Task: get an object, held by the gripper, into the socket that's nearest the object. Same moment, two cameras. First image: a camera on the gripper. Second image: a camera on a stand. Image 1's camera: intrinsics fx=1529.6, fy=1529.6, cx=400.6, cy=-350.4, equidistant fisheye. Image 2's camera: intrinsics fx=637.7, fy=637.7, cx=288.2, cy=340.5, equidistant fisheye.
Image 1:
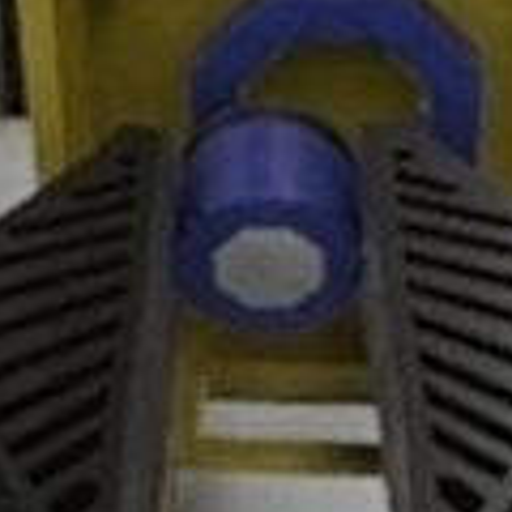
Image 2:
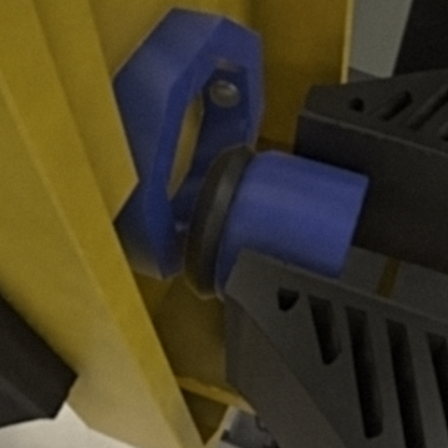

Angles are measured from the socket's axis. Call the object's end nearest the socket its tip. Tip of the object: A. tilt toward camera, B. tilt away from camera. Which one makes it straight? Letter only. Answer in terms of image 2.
B
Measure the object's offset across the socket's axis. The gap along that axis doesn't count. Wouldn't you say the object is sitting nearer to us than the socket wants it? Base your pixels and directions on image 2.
Yes
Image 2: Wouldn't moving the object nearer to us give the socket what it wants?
No
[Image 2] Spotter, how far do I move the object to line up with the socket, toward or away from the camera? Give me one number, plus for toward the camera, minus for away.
-1.6 mm
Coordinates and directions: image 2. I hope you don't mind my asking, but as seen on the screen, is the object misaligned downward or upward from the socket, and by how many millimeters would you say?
Downward, 8.9 mm
